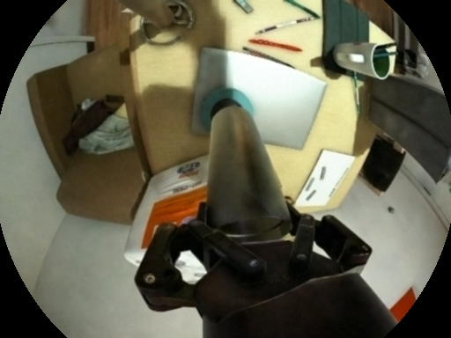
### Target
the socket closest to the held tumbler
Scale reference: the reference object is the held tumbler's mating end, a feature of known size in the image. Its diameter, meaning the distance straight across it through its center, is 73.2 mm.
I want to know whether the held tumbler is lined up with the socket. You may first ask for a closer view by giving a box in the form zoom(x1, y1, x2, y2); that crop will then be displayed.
zoom(80, 50, 330, 300)
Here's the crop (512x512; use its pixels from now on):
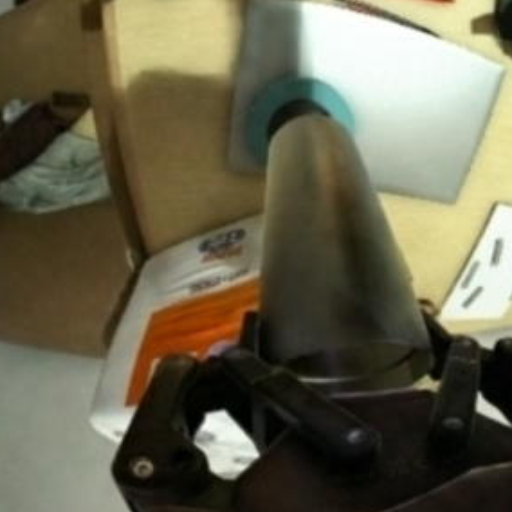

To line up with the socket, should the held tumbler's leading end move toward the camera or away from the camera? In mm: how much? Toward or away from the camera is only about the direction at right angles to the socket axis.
Can't tell exactly from this view: somewhere between 15.0 mm away and 25.0 mm away. A closer look or another angle would help.

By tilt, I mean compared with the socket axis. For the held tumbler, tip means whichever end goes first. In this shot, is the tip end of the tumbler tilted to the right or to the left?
It's tilted to the right.

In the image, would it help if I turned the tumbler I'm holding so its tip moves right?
No

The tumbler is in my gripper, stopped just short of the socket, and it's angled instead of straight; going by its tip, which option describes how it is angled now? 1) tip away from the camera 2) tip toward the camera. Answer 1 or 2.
2

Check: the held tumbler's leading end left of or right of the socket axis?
right
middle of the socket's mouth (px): [302, 132]
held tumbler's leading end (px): [312, 153]
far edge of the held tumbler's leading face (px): [320, 186]
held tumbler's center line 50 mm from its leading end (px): [318, 188]
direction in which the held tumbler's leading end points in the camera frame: [-0.05, -0.72, 0.69]

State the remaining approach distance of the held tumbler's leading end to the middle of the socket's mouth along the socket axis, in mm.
Unclear from this far: roughly 89 to 129 mm. A closer look would help.
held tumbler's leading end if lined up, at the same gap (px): [311, 172]
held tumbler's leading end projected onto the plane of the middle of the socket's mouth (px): [302, 118]
